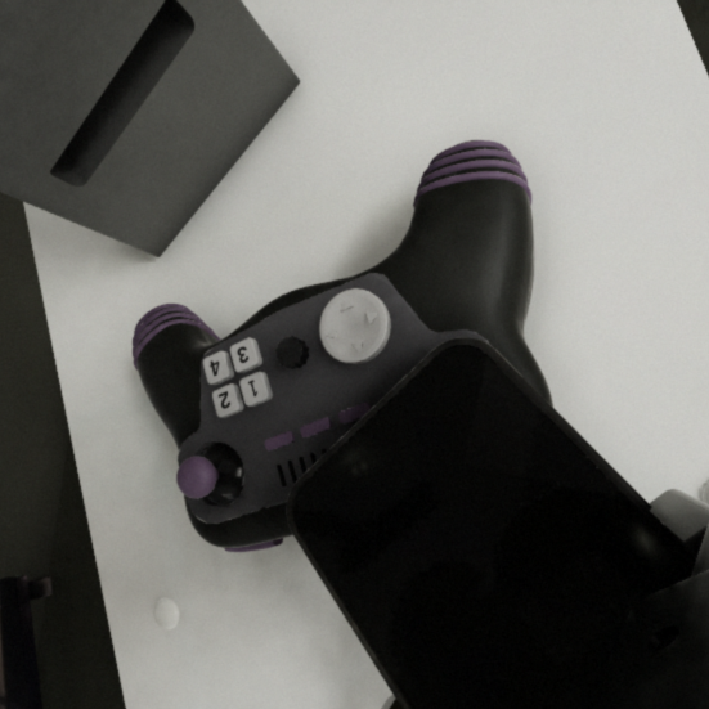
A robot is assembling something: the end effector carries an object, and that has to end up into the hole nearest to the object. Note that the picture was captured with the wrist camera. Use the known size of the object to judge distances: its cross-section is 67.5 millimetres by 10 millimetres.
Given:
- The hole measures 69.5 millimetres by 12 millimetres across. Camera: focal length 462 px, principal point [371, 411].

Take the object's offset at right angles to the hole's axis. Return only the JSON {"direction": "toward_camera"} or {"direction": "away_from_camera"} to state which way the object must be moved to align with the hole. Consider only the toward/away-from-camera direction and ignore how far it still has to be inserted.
{"direction": "away_from_camera"}

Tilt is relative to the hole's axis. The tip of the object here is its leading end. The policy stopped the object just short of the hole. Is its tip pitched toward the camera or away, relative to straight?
Its tip is pitched away from the camera.
